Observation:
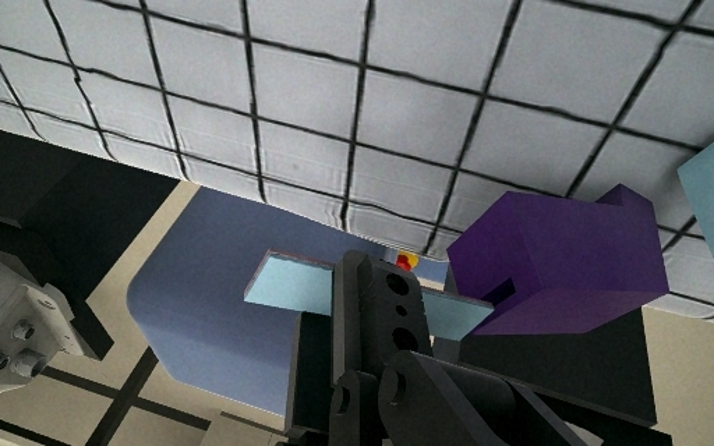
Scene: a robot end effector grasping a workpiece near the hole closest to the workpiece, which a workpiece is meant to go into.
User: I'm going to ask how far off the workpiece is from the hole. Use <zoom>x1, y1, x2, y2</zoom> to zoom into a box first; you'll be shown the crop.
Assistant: <zoom>280, 116, 610, 446</zoom>
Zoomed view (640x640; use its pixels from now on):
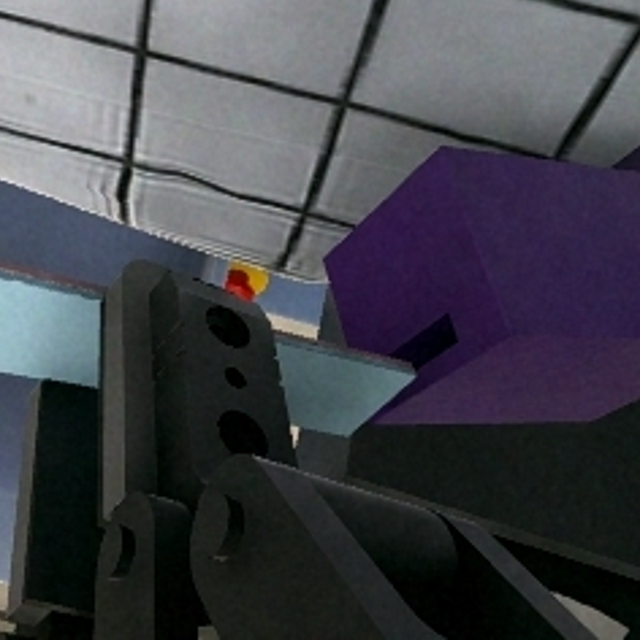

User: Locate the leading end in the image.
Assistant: (378, 400)

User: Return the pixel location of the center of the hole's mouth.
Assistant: (414, 353)

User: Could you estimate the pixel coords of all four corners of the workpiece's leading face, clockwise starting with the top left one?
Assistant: (342, 423), (411, 362), (417, 375), (347, 437)

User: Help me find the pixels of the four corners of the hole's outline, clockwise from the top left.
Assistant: (374, 364), (448, 312), (458, 341), (382, 391)

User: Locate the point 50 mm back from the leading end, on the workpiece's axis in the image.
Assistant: (122, 345)

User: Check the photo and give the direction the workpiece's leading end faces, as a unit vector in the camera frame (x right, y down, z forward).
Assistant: [0.87, 0.26, 0.43]

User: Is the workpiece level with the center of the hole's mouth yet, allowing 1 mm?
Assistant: No

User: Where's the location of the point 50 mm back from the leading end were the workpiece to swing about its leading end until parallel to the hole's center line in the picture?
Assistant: (104, 401)

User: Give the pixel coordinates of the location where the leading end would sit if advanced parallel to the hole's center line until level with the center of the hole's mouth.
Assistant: (403, 400)

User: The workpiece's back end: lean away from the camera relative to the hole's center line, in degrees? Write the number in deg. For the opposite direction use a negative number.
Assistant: -5

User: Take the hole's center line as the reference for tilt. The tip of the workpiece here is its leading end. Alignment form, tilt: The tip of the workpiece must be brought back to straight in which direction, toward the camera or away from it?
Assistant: The tip must be brought back 5° toward the camera.

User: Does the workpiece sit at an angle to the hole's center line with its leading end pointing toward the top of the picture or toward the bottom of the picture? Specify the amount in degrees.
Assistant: Down, 10 degrees

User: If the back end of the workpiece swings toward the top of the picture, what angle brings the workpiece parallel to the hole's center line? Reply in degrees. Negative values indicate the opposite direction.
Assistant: -10

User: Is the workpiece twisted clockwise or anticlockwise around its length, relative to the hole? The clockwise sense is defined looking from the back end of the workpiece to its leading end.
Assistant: Anticlockwise

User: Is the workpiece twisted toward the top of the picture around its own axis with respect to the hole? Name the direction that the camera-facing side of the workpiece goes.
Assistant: Yes

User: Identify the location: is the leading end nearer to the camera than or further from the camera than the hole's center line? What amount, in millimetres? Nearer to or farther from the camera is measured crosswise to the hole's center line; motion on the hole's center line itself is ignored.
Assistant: Further, 3.4 mm
